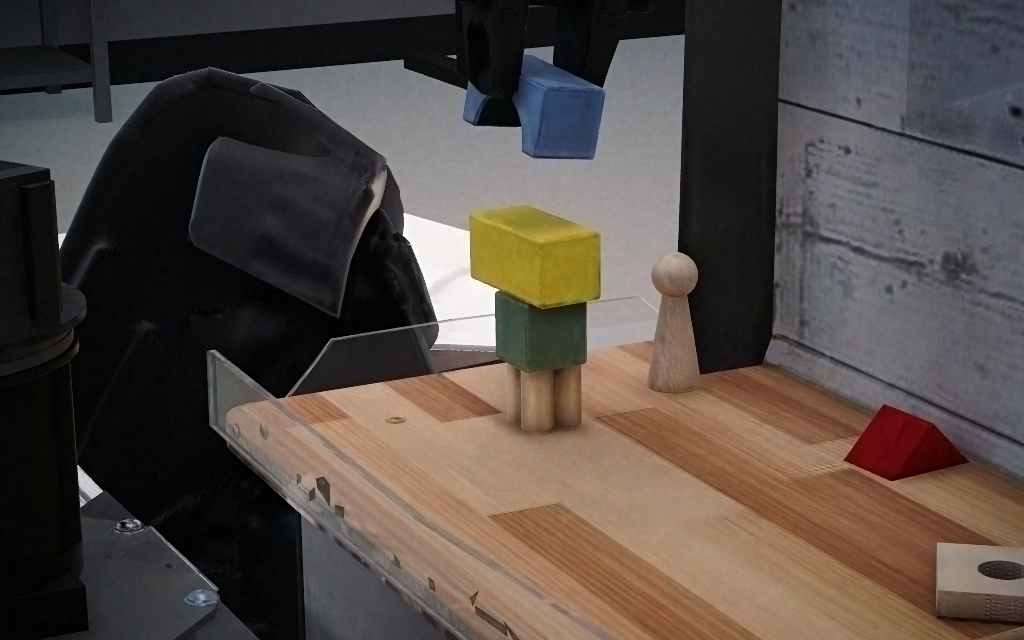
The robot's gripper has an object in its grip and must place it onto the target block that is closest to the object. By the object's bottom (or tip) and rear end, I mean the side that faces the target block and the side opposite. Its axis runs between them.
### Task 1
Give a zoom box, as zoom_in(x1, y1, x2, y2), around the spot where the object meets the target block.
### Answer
zoom_in(400, 50, 690, 340)
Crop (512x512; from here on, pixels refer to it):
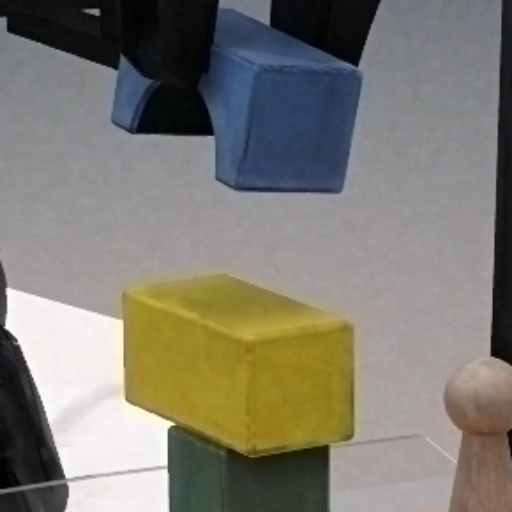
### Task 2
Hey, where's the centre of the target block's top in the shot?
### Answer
[235, 303]
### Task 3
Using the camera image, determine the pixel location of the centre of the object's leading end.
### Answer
[224, 158]
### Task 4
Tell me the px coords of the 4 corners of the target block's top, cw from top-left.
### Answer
[119, 286], [224, 271], [357, 320], [247, 336]
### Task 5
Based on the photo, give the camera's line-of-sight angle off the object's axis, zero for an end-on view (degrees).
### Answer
78
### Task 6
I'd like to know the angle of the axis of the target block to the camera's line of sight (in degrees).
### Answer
77
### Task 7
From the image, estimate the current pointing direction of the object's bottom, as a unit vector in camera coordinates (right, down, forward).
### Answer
[-0.16, 0.94, 0.30]
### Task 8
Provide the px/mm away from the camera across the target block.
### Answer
1.0
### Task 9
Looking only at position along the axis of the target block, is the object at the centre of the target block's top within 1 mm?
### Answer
no
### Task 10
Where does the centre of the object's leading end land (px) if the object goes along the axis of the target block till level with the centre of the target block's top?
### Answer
[225, 295]
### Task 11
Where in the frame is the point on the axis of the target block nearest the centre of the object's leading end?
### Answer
[234, 164]
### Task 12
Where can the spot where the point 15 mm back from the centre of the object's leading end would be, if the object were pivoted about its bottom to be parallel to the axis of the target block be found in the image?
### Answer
[223, 95]
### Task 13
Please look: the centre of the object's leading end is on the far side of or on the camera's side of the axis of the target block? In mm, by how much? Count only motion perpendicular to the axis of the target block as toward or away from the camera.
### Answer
7.3 mm to the far side
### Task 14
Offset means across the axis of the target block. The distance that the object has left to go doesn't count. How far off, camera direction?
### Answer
7.3 mm too far from the camera.
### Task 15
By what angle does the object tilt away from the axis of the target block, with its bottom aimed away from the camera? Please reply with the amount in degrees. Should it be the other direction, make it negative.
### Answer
2
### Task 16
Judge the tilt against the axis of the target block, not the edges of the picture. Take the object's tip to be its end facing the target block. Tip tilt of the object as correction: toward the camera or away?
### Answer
As correction, the tip should be tilted 2° toward the camera.
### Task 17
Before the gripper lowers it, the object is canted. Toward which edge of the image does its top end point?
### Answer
Right
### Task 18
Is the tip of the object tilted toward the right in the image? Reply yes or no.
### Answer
no
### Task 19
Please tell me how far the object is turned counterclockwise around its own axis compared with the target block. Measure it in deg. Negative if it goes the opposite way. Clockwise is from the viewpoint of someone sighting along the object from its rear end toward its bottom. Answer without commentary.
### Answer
1
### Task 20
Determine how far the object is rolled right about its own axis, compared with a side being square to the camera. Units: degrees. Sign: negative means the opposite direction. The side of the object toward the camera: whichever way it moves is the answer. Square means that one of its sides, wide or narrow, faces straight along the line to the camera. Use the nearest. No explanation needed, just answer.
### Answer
33
